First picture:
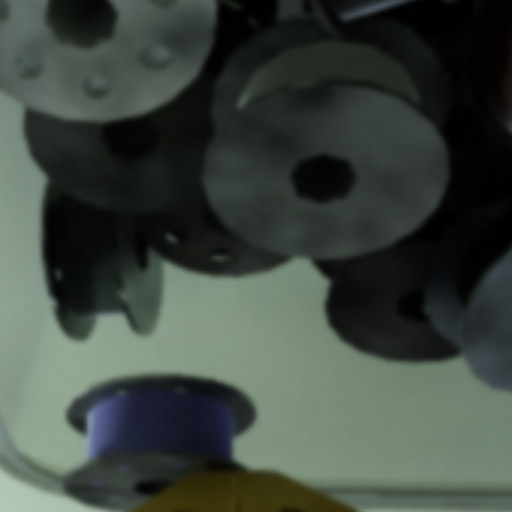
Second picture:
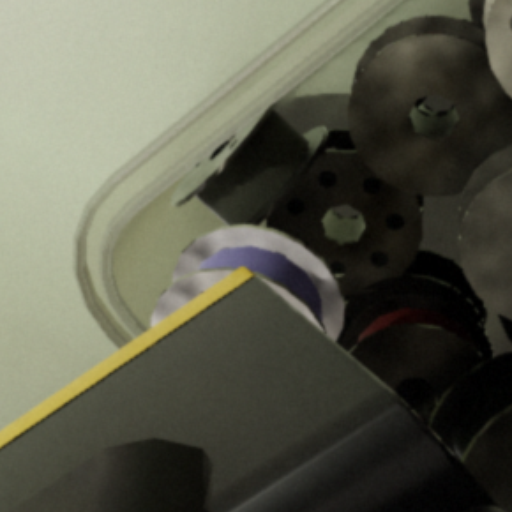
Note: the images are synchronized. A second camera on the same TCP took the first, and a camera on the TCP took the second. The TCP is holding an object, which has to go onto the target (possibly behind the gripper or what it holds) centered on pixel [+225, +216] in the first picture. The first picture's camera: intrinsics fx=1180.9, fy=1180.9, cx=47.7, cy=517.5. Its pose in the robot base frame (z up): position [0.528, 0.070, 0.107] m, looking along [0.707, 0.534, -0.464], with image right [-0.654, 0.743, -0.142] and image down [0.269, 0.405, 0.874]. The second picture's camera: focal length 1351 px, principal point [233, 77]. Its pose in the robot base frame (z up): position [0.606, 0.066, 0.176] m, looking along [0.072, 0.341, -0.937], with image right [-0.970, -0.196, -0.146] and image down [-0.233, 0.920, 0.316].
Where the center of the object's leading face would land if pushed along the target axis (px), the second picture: [279, 218]
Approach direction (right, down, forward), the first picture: [0.14, -0.87, 0.46]
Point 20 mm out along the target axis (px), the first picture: [211, 359]
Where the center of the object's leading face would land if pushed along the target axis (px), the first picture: [179, 254]
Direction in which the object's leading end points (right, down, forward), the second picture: [0.26, -0.48, 0.84]

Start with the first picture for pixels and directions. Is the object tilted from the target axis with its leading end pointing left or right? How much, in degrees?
5 degrees left

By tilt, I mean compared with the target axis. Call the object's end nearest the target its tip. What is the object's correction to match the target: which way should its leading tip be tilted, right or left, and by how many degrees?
Right, 5 degrees

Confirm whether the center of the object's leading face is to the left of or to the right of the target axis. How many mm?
4.9 mm left

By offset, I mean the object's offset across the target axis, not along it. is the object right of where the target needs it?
no
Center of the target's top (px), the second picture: [343, 225]
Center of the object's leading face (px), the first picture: [160, 412]

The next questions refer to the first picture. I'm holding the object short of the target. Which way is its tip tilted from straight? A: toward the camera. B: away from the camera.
A

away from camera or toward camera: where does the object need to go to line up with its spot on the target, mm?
toward camera, 7.0 mm

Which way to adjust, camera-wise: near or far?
Near.
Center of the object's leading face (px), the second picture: [258, 297]
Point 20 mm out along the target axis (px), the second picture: [331, 295]
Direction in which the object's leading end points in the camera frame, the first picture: [0.04, -0.96, 0.29]

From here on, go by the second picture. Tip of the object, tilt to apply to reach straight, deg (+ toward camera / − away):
-12°

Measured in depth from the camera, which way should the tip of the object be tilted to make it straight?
Away from the camera
